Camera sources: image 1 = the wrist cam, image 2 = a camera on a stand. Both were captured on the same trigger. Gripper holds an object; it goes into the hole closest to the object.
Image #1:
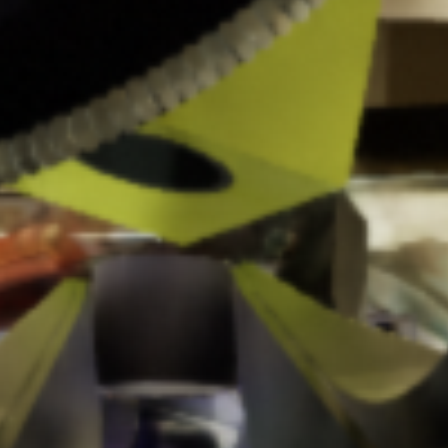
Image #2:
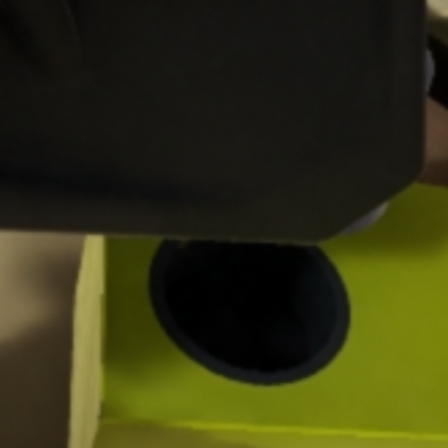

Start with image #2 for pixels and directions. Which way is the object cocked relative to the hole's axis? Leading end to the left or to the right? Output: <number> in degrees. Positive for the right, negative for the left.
8.1
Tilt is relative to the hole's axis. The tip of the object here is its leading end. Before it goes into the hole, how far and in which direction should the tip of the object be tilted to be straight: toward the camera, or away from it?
8.8° away from the camera
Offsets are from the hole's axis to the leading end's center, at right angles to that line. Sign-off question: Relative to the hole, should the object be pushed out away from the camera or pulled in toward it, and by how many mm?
In toward the camera, 6 mm
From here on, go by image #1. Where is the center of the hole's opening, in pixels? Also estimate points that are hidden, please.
[147, 162]
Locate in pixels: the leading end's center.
[166, 270]
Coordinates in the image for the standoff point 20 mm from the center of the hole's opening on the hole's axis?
[109, 319]
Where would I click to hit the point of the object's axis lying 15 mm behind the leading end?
[164, 391]
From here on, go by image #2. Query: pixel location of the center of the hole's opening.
[252, 293]
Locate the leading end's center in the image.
[298, 176]
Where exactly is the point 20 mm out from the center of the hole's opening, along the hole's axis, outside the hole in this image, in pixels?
[315, 166]
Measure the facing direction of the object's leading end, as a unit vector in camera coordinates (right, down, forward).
[-0.22, 0.67, 0.71]
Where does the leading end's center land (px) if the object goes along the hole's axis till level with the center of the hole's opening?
[265, 247]
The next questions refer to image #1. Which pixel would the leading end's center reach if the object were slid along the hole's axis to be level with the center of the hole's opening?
[186, 180]
